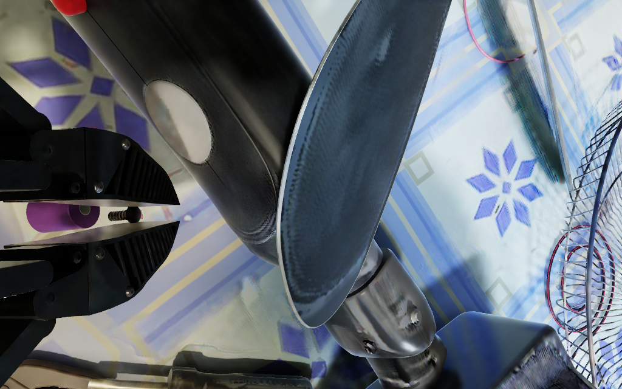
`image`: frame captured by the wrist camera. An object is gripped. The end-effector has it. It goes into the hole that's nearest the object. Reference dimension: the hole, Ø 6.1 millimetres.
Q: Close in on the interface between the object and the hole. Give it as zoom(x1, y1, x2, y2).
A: zoom(60, 170, 160, 270)
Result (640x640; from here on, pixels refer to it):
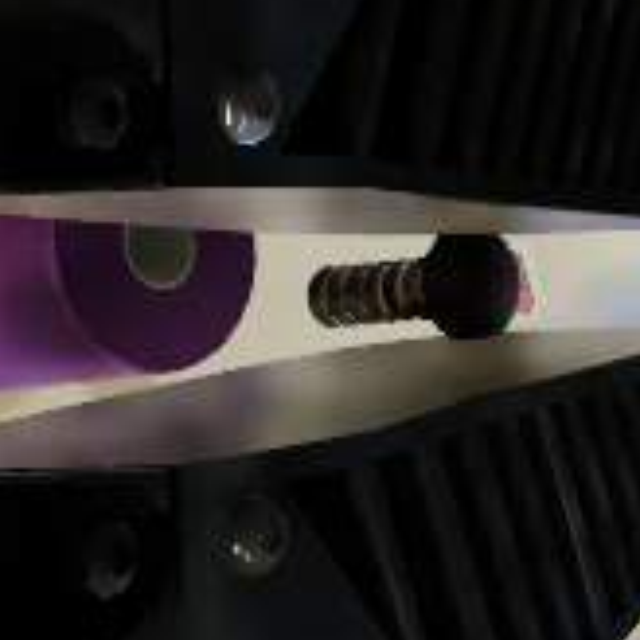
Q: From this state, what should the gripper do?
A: Swing the object's rear end 3° farther from the camera, pivoting on its leading end. Move the object 5 mm up in the image. Then guide it straight in.
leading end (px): (309, 299)
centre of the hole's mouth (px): (160, 243)
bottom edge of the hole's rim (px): (165, 284)
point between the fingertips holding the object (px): (584, 280)
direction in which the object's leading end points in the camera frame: [-0.96, 0.09, 0.28]
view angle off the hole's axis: 47°
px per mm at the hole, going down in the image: 13.7
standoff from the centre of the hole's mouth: 12 mm
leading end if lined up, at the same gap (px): (303, 225)
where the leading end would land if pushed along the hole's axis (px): (165, 315)
